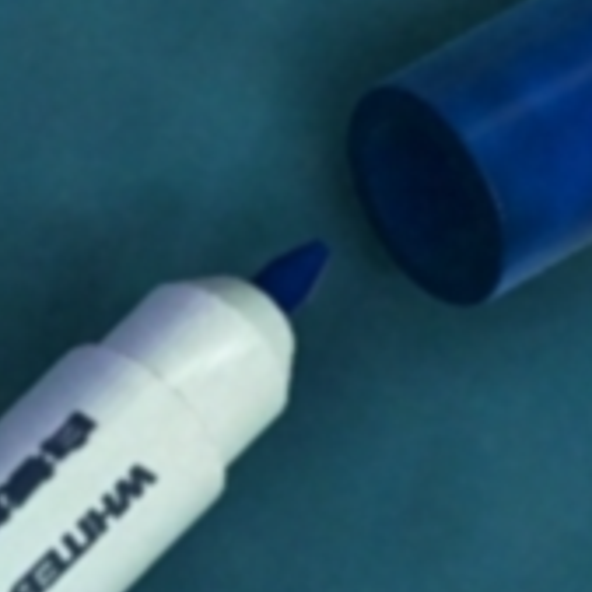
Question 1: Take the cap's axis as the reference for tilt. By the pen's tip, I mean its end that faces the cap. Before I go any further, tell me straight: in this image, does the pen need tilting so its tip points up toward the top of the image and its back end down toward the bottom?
No

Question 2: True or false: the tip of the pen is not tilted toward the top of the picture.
False

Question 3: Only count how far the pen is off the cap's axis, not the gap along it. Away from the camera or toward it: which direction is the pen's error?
Toward the camera.

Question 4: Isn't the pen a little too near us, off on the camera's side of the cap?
Yes

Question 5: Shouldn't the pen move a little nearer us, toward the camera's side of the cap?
No

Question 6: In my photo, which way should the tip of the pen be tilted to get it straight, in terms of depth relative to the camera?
Toward the camera

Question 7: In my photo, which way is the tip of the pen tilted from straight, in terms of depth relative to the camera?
Away from the camera
